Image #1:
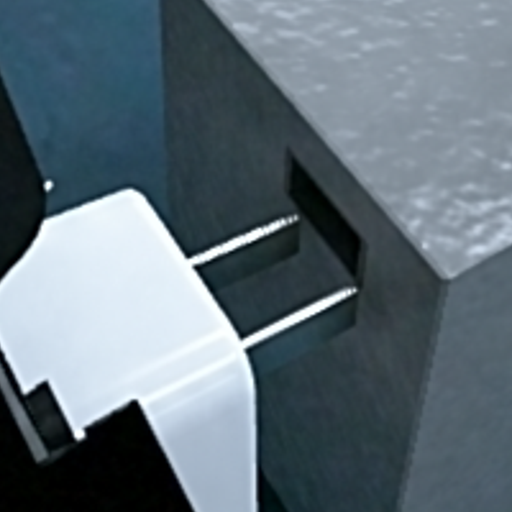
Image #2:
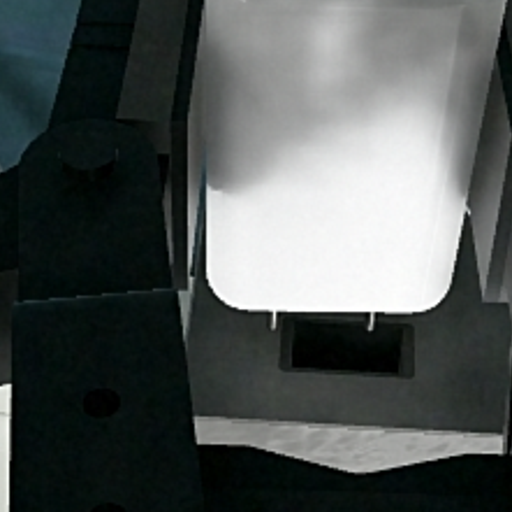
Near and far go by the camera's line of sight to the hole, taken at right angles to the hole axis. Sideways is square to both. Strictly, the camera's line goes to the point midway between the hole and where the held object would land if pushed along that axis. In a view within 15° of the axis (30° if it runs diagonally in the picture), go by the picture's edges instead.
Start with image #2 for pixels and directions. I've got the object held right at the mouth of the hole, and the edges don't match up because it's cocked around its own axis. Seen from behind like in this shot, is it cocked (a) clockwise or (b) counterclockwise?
b
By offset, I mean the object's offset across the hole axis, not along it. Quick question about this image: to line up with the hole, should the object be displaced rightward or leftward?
It should be displaced rightward.
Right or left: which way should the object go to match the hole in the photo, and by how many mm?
Right, 3.8 mm
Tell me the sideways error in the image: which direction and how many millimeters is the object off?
Left, 3.8 mm
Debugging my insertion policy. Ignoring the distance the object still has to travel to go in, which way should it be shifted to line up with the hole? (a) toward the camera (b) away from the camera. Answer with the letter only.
a
